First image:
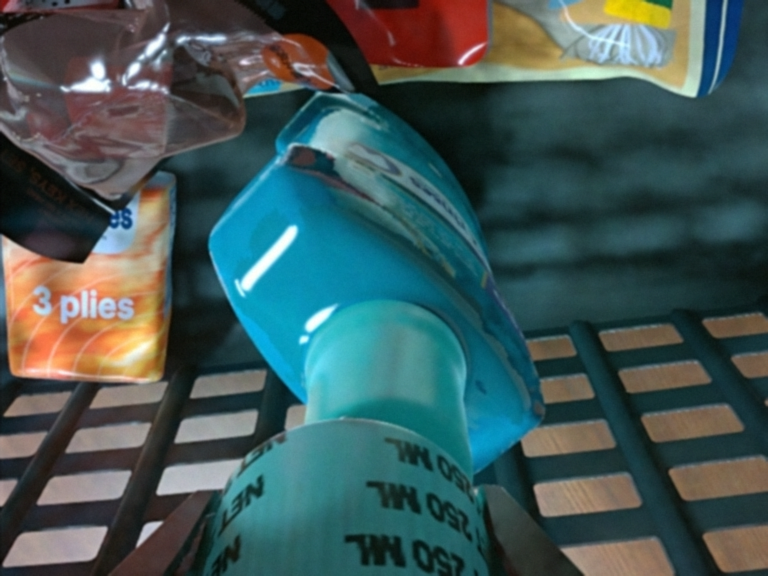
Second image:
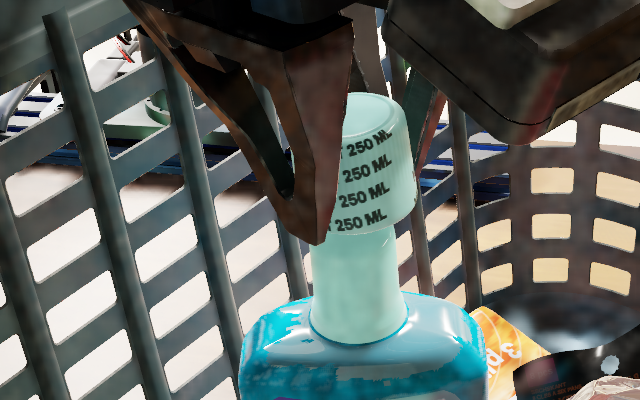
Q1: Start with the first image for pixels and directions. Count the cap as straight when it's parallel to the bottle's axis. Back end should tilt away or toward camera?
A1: toward

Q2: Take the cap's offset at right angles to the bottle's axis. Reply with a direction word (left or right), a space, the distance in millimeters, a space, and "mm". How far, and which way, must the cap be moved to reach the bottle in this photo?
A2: right 4.6 mm

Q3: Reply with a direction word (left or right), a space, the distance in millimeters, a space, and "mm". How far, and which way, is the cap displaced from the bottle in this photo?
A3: left 4.6 mm

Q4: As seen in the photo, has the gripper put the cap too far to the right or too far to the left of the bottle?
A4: It has put it too far to the left.

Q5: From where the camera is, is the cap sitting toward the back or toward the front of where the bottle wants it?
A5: back

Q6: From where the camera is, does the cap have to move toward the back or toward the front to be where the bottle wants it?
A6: front

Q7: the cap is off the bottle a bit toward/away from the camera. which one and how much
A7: away, 1.5 mm
